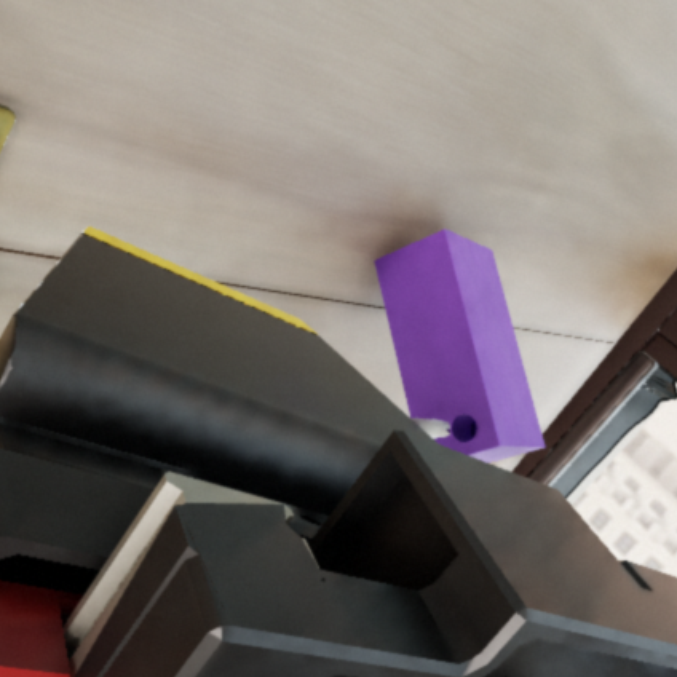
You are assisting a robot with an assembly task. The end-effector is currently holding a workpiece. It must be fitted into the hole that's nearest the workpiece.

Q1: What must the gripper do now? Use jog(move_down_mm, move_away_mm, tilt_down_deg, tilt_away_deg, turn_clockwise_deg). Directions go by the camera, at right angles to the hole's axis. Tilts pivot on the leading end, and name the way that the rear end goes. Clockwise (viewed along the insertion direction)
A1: jog(-0.7, 1.5, 0, 1, 0)

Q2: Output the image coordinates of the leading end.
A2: [447, 429]

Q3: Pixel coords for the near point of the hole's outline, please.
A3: [477, 428]

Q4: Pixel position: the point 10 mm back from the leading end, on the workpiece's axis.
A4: [431, 428]

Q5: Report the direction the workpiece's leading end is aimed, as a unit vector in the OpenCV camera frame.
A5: [0.55, 0.10, 0.83]

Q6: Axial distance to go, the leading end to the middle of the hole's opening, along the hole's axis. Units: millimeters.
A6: 13.2 mm

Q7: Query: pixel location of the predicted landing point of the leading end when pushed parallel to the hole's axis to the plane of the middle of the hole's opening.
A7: [468, 430]
